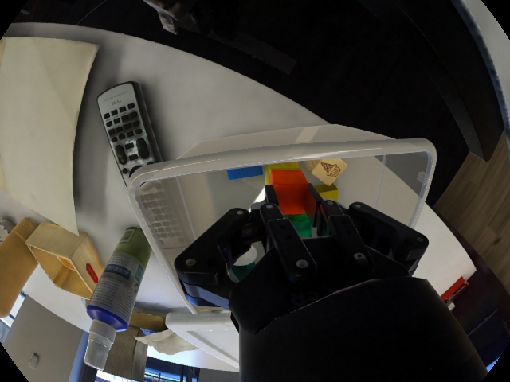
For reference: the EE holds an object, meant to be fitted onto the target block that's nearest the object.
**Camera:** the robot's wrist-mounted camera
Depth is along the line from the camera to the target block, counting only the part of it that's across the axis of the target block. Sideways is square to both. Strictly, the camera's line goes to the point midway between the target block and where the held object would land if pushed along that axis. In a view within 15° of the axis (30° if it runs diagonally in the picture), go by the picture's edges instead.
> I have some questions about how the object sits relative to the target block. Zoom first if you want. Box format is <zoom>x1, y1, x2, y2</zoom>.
<zoom>250, 130, 350, 230</zoom>
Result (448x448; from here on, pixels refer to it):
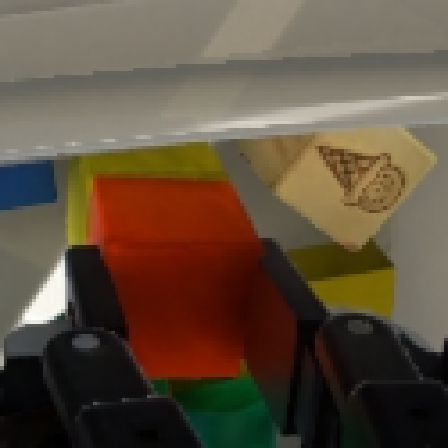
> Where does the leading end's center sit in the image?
(155, 240)
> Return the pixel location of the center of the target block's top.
(155, 239)
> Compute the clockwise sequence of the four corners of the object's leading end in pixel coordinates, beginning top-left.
(92, 173), (232, 177), (211, 301), (80, 301)
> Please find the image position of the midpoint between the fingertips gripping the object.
(168, 284)
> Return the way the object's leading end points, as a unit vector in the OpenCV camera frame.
[-0.06, -0.52, 0.85]
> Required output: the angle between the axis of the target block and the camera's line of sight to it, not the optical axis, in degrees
30.9°
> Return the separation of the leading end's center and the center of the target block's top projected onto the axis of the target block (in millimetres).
4 mm
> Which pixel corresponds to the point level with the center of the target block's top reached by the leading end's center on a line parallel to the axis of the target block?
(151, 231)
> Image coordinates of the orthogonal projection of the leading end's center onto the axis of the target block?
(159, 248)
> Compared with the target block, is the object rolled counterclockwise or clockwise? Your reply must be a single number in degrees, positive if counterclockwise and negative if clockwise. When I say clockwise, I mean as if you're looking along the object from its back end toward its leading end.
-2.1
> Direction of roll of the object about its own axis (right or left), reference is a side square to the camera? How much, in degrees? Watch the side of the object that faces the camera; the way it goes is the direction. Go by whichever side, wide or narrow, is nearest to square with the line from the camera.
Right, 24.2°
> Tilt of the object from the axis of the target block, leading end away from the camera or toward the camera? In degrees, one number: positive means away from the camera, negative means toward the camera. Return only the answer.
-0.3
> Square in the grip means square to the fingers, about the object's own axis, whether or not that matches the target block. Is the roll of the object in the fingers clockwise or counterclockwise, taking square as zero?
Clockwise
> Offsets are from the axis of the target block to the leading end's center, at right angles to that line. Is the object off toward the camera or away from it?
toward
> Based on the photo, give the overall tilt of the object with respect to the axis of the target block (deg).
1.3°
